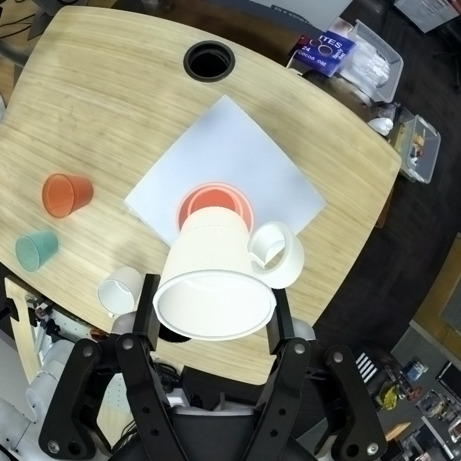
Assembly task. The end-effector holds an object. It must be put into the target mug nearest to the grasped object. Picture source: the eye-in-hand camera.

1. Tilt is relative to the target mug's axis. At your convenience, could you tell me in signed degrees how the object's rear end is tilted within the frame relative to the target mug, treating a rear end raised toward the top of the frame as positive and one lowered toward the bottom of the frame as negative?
-23°
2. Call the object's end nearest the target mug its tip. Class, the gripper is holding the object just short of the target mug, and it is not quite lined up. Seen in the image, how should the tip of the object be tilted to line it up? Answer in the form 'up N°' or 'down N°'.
down 23°
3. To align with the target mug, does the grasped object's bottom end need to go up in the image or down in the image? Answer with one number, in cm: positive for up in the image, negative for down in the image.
+0.47
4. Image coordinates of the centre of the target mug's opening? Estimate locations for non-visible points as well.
x=215, y=222
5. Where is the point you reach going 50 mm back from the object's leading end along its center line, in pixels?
x=214, y=289
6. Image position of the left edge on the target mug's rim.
x=178, y=222
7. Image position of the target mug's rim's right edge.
x=251, y=221
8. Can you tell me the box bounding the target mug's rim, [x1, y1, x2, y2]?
[178, 185, 251, 256]
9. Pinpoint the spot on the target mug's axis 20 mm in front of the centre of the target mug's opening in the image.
x=214, y=228
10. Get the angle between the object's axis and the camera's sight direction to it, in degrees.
38°
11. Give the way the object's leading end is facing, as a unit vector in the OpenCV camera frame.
[-0.05, -0.60, 0.80]
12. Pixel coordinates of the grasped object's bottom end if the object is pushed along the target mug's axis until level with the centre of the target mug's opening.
x=214, y=227
